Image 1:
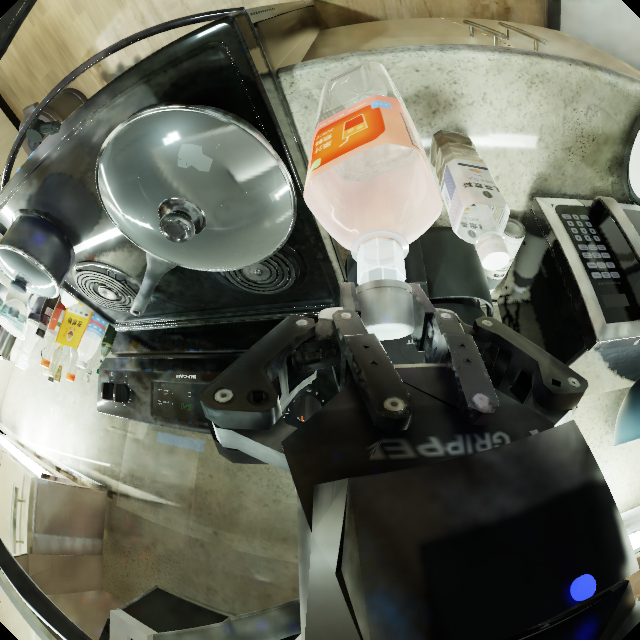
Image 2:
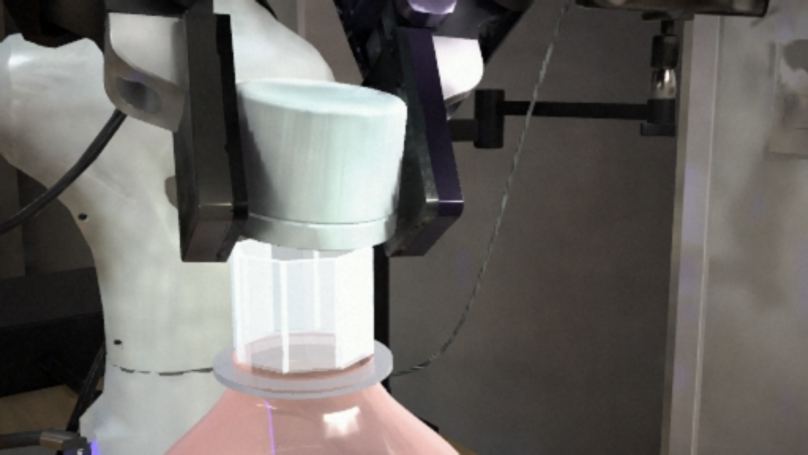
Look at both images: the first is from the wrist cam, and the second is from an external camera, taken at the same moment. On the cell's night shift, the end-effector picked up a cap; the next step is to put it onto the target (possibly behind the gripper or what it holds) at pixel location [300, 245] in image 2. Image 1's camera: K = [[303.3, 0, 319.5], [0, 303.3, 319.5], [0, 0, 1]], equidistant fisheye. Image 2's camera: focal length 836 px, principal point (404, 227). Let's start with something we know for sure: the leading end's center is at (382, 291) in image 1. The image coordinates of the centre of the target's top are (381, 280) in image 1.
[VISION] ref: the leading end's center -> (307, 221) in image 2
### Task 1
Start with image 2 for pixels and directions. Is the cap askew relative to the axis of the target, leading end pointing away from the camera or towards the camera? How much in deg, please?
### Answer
away, 8 degrees
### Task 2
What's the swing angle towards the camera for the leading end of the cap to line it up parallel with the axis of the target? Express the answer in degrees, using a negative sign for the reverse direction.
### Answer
+8
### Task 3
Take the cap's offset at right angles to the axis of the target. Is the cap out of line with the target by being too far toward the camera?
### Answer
Yes
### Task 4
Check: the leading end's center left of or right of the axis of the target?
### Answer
right
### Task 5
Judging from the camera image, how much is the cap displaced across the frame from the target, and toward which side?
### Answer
1.5 mm toward the right
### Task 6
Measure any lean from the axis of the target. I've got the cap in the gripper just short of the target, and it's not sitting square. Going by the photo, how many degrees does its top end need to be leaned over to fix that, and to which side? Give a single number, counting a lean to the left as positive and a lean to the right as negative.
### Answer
6°
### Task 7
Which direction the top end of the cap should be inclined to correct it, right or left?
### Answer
It should be inclined to the left.
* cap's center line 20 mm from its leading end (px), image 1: (385, 326)
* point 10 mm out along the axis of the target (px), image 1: (382, 296)
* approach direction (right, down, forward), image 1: [0.06, -0.88, 0.48]
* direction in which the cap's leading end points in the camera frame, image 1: [0.00, -0.94, 0.34]
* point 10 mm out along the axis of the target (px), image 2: (299, 191)
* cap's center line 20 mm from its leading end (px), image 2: (317, 110)
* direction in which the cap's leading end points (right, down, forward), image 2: [-0.12, 0.95, 0.29]
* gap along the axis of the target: 4.8 mm
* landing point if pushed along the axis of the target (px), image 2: (308, 248)
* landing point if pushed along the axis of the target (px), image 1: (381, 283)
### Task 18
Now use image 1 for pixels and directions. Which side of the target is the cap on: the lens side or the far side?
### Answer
the far side
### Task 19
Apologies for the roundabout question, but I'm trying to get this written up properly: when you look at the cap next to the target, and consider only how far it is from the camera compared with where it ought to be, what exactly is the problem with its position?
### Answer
It's too far from the camera
